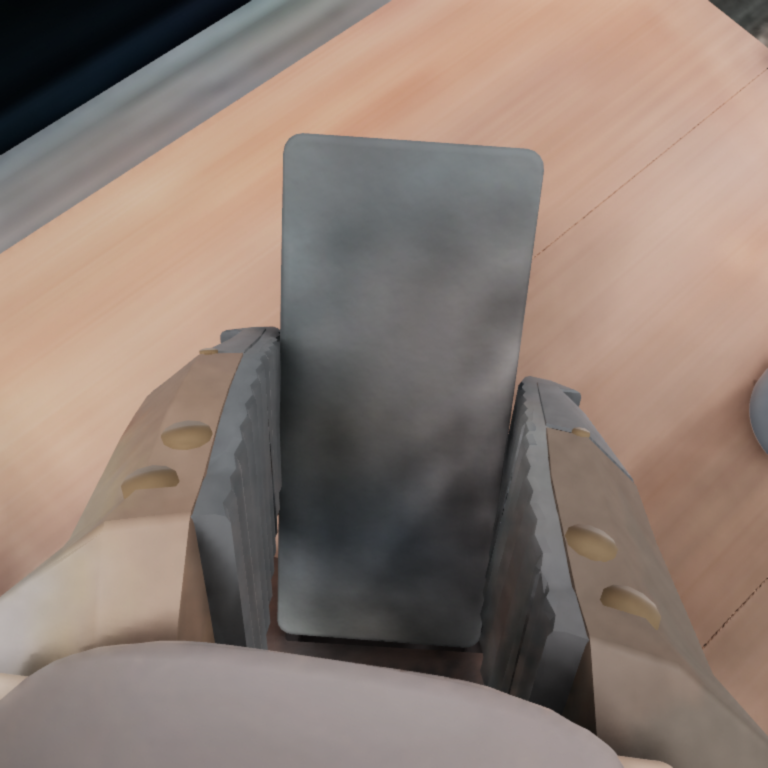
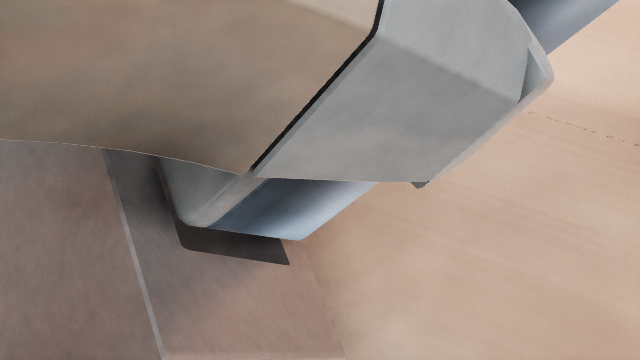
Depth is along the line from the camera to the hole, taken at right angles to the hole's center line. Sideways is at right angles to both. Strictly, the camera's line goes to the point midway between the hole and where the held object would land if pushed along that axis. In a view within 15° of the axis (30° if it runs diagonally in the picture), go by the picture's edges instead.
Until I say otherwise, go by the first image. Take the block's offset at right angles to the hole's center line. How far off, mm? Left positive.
2 mm
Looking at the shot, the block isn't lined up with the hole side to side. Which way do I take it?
Right
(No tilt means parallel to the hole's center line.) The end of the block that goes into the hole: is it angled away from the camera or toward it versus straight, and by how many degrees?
Away from the camera, 5°
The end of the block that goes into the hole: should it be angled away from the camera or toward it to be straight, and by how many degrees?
Toward the camera, 5°
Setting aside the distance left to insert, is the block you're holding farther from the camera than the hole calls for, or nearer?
Nearer
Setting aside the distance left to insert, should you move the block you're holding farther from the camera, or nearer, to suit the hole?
Farther
